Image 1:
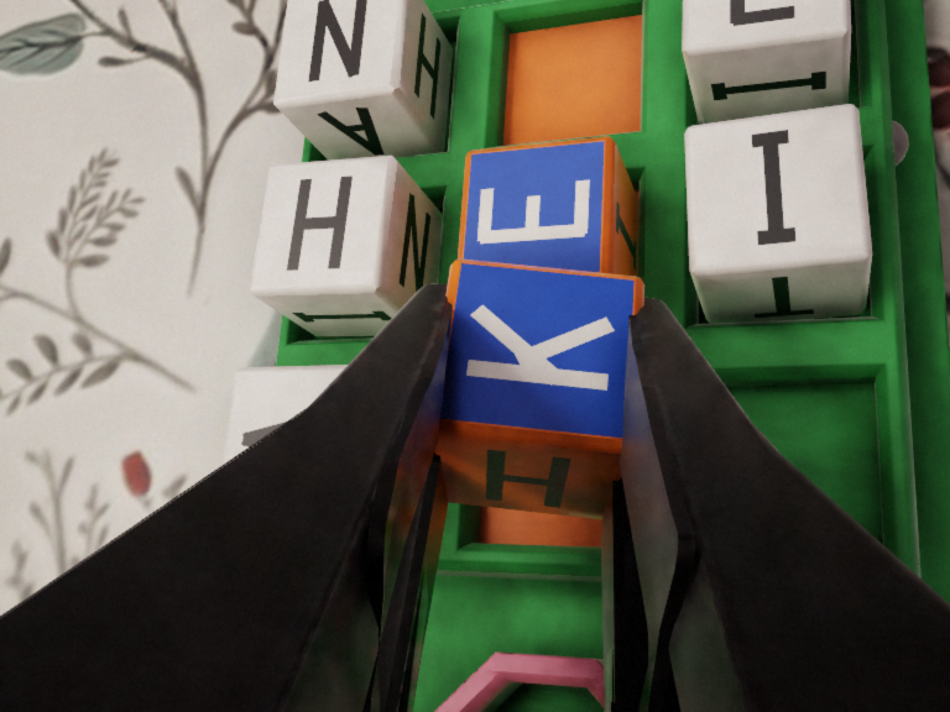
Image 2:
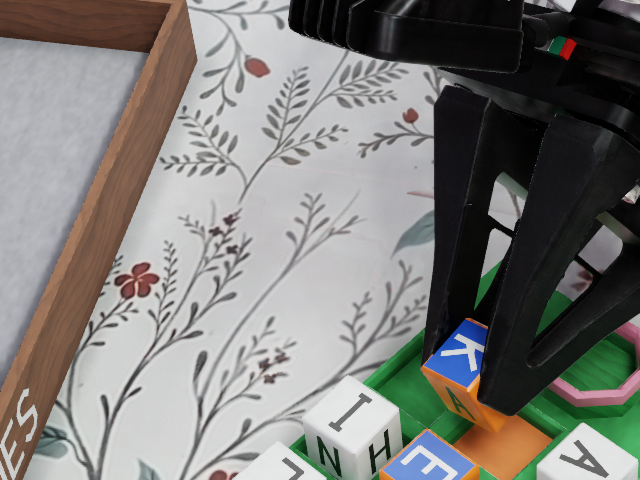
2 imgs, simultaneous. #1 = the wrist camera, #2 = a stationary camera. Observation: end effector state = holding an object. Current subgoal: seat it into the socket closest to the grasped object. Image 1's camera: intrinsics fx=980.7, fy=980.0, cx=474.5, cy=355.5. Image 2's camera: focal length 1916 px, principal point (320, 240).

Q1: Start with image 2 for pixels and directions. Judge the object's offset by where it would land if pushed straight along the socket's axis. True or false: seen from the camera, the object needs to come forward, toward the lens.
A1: True
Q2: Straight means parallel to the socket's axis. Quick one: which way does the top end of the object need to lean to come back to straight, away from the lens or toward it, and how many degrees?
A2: Toward the lens, 3°
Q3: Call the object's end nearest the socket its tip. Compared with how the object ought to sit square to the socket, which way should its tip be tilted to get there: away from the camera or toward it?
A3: Away from the camera
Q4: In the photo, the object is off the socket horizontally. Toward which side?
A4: The left side
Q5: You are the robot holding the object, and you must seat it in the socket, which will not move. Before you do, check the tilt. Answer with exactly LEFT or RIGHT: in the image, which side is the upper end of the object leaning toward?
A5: LEFT
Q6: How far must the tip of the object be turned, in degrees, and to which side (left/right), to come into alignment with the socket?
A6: 22 degrees, left
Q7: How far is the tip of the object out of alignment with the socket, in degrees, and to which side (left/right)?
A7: 22 degrees, right
